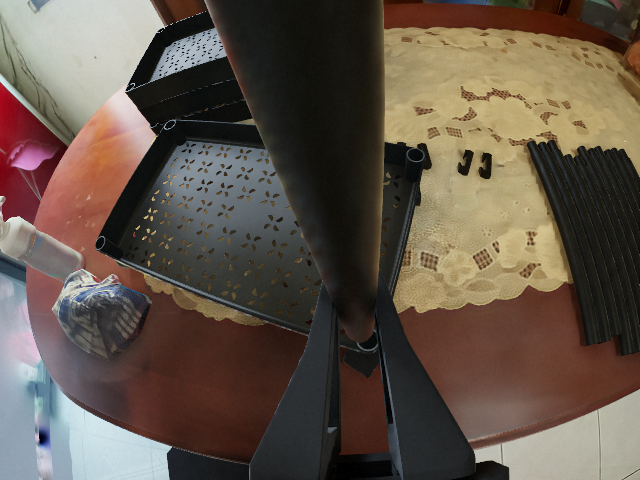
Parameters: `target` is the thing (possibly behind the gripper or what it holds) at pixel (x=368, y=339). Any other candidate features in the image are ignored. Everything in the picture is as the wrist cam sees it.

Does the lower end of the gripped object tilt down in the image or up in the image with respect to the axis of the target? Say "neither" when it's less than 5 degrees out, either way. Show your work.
Lower end at [360, 332]
50 mm back along its center line: [357, 316]
If it were straight, that would be at [356, 317]
The difference has a component of 0.6 px up in the image
At about 2.02 px/mm, that's 0.6 / 2.02 = 0.3 mm
Its rear end leans asin(0.3 / 50) = 0° that way
So: neither
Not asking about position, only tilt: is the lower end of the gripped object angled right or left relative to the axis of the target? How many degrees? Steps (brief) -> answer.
Lower end at [360, 332]
50 mm back along its center line: [357, 316]
If it were straight, that would be at [356, 317]
The difference has a component of 1.1 px right
At about 2.07 px/mm, that's 1.1 / 2.07 = 0.5 mm
Its rear end leans asin(0.5 / 50) = 1° that way, so its lower end points left
So: left, 1 degree
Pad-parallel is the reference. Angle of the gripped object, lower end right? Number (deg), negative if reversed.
0
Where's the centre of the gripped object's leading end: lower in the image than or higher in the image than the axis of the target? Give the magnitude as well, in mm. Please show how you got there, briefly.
Lower end at [360, 332], target at [368, 339]
Gap along the axis ≈ 29.3 mm
Pushed straight in, it lands at [361, 338]
Its miss has a component of 1.3 px up in the image
Scale that way ≈ 1.37 px/mm
Offset = 1.3 / 1.37 = 0.9 mm
So: higher, 0.9 mm
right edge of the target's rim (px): [377, 338]
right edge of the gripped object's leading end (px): [371, 331]
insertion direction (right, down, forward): [0.15, 0.42, 0.89]
